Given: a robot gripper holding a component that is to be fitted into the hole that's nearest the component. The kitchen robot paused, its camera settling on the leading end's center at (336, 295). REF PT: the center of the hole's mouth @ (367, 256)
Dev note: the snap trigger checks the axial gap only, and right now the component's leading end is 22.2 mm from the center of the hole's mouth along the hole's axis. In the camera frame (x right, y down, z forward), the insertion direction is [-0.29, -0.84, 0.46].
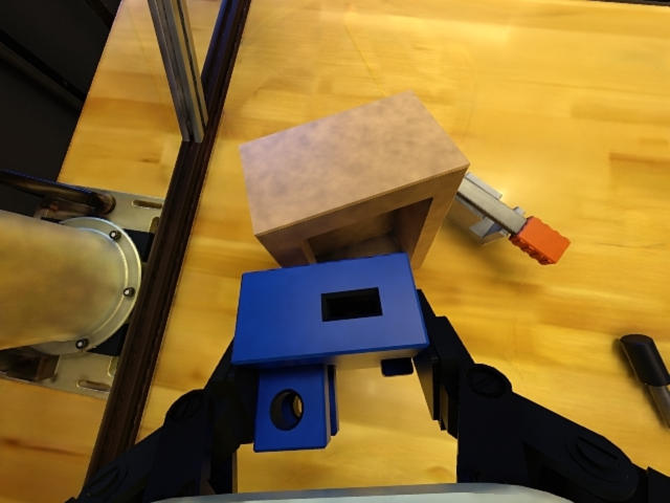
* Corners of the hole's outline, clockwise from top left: (297, 241), (434, 196), (409, 265), (326, 293)
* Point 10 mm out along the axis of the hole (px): (373, 271)
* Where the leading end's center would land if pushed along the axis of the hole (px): (324, 258)
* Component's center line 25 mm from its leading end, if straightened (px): (352, 346)
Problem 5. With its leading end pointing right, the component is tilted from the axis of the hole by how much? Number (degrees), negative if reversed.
13
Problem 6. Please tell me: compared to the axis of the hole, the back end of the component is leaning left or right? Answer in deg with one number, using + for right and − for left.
-13
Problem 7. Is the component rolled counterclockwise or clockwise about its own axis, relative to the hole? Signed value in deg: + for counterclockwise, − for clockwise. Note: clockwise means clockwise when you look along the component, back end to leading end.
1
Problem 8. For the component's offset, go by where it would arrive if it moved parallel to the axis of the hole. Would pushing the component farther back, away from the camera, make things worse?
No
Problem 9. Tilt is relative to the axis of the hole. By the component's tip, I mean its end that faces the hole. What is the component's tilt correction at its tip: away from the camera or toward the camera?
The tip needs 3° toward the camera.
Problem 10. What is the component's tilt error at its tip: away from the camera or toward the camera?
The tip is off by 3° away from the camera.
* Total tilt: 13°
